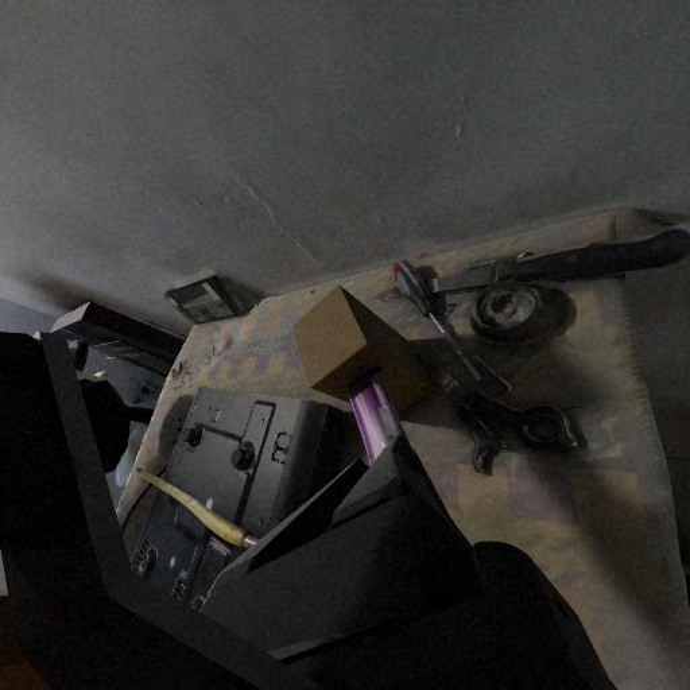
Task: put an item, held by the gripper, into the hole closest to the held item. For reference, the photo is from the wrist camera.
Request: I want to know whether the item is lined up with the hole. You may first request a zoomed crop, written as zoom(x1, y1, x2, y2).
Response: zoom(310, 340, 450, 480)
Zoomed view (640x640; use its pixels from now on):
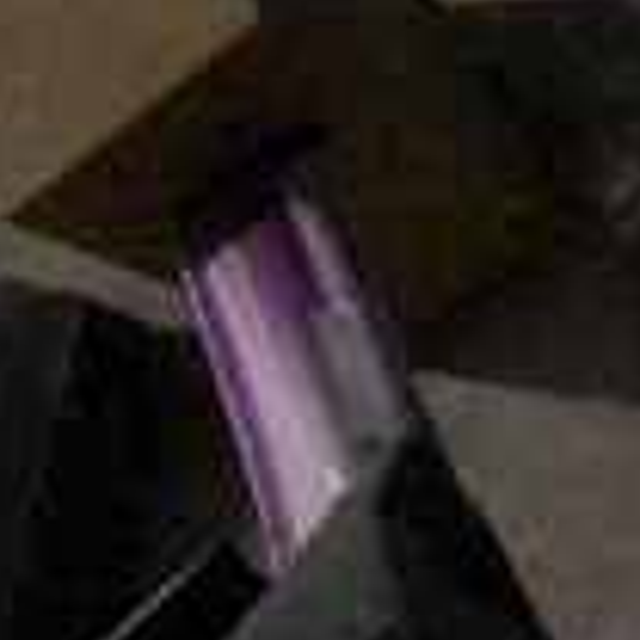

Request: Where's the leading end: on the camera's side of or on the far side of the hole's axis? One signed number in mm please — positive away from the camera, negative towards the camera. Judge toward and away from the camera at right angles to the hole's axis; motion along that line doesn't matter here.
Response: -2

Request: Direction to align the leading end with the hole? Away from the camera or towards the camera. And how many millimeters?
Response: Away, 2 mm

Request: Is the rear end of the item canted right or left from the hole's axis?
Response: Left

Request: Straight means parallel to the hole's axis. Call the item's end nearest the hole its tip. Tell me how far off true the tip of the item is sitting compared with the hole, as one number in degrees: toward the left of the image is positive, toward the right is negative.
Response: -2°

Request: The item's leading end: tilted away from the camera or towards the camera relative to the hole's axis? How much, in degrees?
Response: Away, 3°

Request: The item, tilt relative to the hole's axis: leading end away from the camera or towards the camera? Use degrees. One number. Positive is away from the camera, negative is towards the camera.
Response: 3

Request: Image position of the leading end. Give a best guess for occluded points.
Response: (238, 198)

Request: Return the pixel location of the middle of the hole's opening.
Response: (248, 177)

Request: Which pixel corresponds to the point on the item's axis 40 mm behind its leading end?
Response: (339, 481)

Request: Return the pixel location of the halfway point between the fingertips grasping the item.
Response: (344, 538)

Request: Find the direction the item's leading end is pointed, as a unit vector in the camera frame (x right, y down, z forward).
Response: [-0.24, -0.70, 0.67]

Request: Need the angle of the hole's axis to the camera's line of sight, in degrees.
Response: 58°

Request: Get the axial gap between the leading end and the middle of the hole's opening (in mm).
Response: 4 mm

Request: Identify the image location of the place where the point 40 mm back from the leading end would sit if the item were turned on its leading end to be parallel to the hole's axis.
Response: (356, 483)

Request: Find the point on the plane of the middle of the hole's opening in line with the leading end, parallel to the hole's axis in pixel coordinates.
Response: (229, 177)

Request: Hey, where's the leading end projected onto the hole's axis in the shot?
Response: (257, 199)
